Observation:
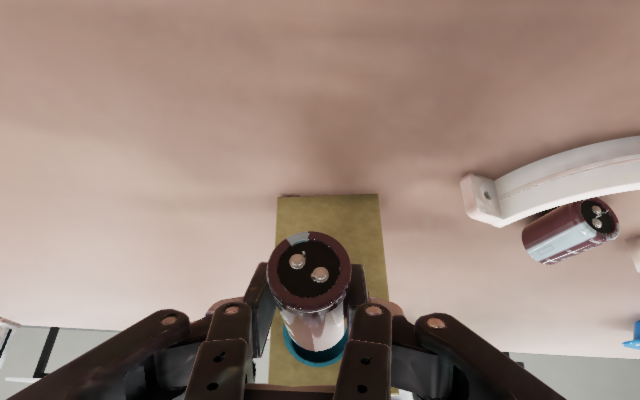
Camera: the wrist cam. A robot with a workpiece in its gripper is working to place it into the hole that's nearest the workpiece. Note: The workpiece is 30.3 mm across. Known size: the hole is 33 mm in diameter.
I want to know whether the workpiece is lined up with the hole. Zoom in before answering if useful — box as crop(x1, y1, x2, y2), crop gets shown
crop(240, 220, 420, 400)
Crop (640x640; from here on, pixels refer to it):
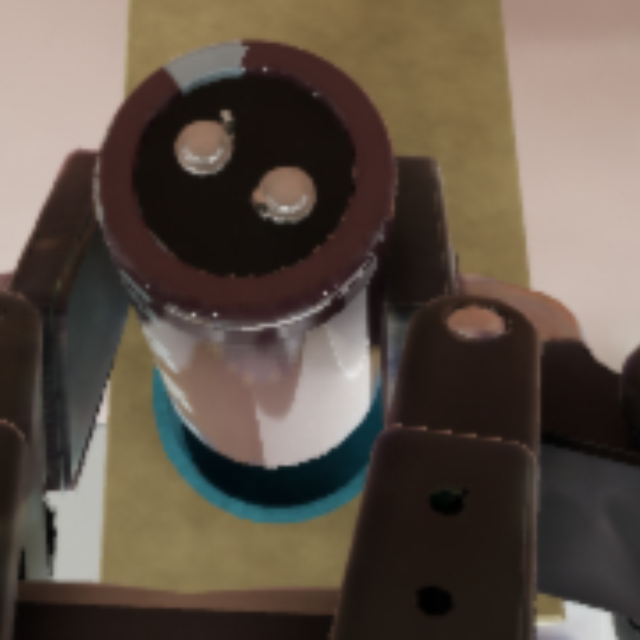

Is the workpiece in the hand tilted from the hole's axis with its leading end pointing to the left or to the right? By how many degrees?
0°

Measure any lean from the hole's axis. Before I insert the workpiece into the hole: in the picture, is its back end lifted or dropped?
Lifted

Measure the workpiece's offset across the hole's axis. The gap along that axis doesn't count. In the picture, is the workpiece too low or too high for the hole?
It's too high in the picture.

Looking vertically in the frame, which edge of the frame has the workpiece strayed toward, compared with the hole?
The top edge

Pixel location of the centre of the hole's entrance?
[279, 384]

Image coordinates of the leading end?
[273, 352]

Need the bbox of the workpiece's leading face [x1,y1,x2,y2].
[163, 246, 383, 468]

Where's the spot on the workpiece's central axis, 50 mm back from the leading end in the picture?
[250, 208]

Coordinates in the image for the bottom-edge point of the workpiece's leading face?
[272, 468]

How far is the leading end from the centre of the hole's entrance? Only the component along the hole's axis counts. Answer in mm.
Unclear when looking along the axis: roughly 3 to 24 mm. A side view would settle it.

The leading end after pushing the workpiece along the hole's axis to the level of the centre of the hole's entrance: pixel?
[278, 370]
